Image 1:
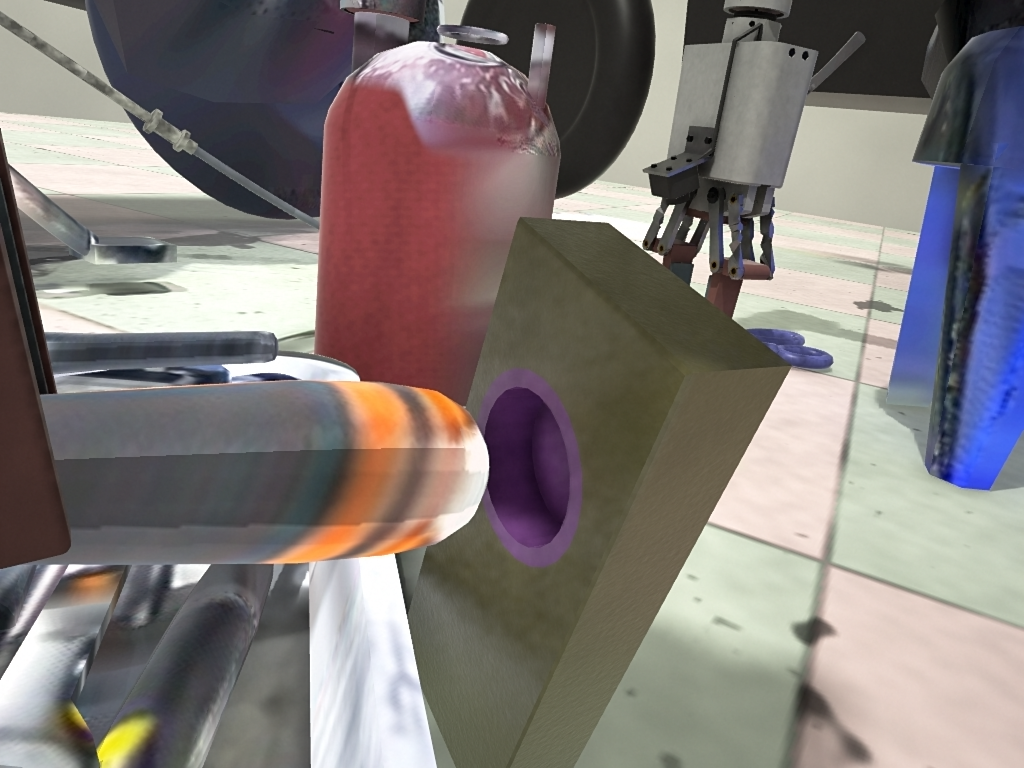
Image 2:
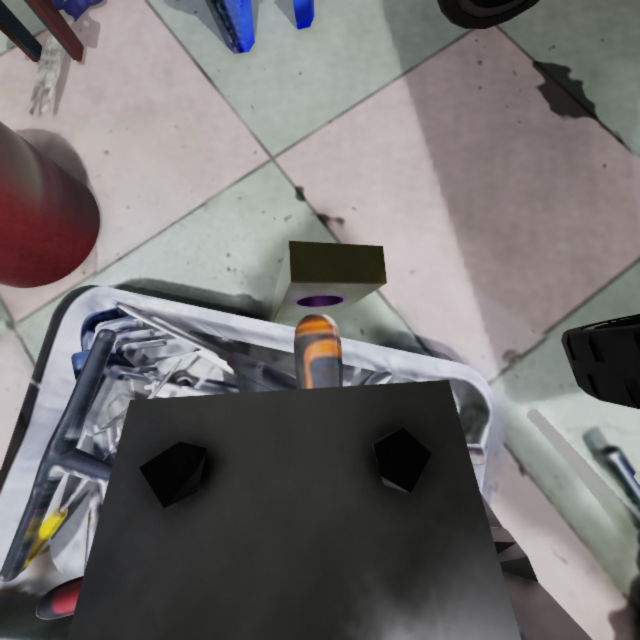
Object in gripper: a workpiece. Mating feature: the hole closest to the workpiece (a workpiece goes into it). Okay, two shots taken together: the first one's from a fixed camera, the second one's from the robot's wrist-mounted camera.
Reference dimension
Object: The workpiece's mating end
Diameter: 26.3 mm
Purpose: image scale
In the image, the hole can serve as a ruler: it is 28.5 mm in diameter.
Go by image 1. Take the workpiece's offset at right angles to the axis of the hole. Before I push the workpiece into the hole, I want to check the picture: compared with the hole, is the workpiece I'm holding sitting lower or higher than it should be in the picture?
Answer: higher

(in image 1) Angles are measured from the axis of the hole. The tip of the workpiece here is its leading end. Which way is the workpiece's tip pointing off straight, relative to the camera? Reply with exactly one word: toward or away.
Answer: away

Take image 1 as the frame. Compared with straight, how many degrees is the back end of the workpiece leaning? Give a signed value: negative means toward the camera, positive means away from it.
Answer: -3°

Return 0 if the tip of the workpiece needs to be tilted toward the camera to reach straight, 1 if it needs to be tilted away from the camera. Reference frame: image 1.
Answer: 0

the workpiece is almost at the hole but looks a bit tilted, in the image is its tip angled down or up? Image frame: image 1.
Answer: its tip is angled down.

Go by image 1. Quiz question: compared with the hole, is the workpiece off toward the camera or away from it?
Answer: Away from it
